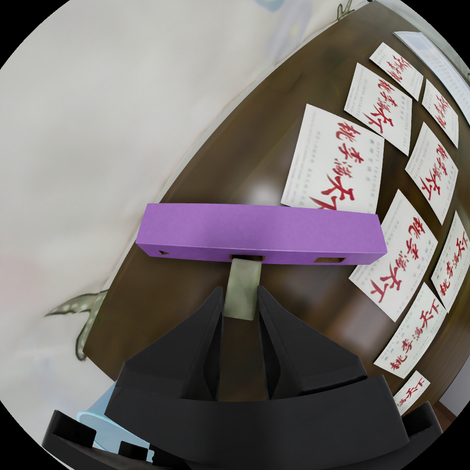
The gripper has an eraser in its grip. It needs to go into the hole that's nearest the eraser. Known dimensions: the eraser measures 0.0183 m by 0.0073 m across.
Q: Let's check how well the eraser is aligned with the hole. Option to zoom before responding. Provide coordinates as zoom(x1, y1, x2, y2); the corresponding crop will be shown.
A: zoom(190, 230, 300, 340)
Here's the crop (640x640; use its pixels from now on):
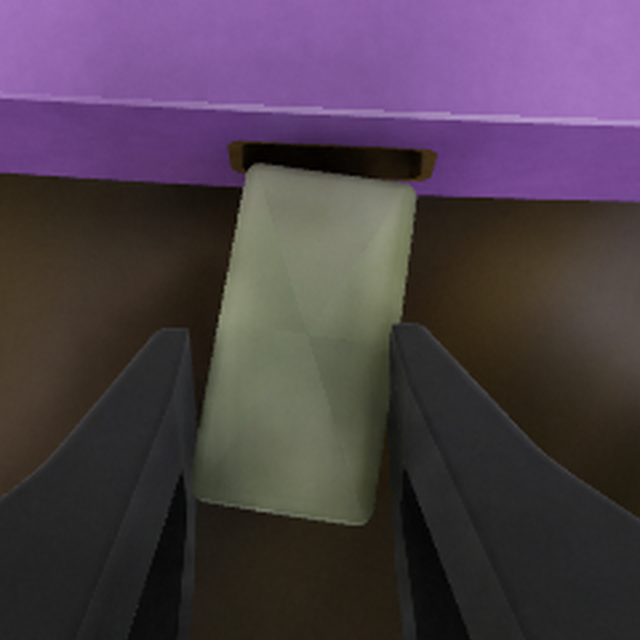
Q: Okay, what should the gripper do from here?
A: Tilt the eraser's tail end 6° right, pivoting on its leading end. Shift the eraser 2.3 mm away from the camera. Then push it straight in.
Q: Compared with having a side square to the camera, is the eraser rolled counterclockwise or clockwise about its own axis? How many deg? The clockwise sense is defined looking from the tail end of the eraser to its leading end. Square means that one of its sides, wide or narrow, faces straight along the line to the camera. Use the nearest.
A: Counterclockwise, 2°
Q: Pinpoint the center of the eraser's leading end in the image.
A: (332, 181)
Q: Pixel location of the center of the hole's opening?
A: (332, 162)
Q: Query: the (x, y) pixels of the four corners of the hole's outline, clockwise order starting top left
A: (238, 142), (427, 150), (419, 179), (242, 172)
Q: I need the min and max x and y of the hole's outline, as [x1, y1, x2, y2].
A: [238, 142, 427, 179]
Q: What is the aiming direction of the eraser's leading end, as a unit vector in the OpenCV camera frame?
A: [0.17, -0.87, 0.46]
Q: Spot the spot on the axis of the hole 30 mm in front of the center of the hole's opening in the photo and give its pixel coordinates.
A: (318, 431)
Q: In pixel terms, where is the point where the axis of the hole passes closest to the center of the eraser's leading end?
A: (330, 188)
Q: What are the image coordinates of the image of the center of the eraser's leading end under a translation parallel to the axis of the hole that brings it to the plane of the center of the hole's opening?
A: (333, 154)
